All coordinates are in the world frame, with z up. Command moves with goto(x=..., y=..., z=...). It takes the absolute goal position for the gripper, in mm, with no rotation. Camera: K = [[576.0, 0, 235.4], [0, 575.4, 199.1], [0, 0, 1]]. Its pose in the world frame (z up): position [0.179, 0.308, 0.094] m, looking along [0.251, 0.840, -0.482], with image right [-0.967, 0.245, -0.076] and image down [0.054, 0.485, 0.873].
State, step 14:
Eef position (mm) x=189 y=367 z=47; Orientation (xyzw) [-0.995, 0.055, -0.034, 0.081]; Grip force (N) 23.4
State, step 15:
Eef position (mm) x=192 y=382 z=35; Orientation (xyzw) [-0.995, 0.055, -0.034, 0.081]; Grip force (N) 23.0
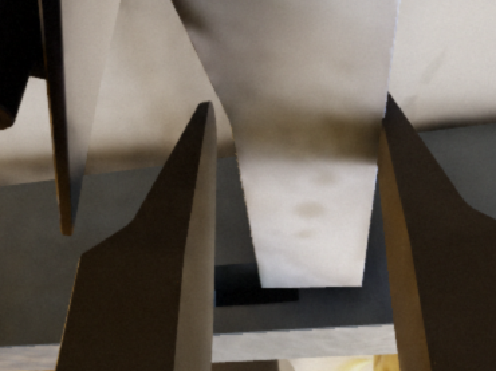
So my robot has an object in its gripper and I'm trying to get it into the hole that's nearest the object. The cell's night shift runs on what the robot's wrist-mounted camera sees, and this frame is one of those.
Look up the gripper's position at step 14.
x=189 y=367 z=47
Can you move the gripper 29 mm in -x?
goto(x=163, y=382, z=35)
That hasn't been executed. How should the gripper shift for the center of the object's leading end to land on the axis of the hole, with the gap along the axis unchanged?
goto(x=208, y=382, z=37)
